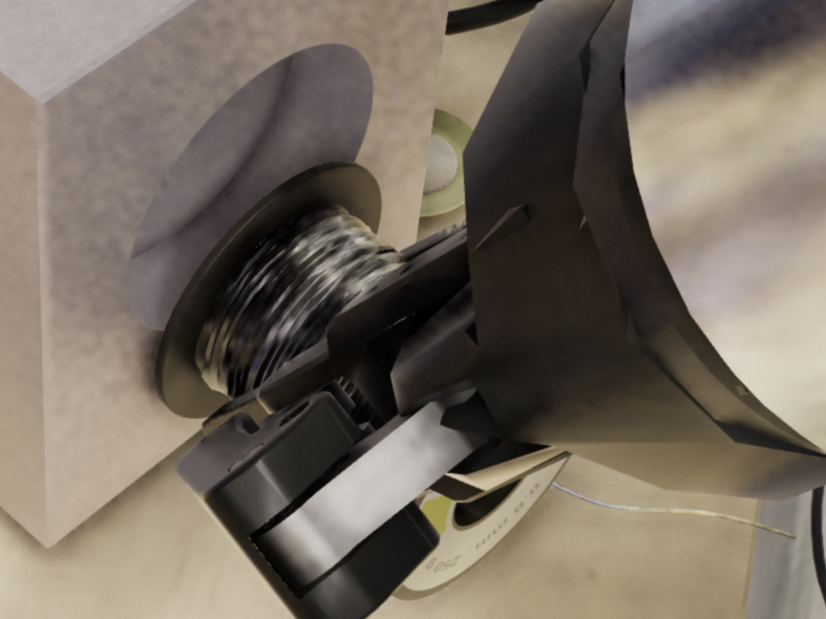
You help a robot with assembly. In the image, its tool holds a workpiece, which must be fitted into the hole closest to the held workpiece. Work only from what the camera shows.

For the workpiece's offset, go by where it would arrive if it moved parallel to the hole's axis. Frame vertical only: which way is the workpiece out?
Toward the bottom
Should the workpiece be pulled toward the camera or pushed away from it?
pulled
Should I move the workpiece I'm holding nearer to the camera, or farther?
I should move it nearer.
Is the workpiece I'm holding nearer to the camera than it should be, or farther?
It's farther than it should be.
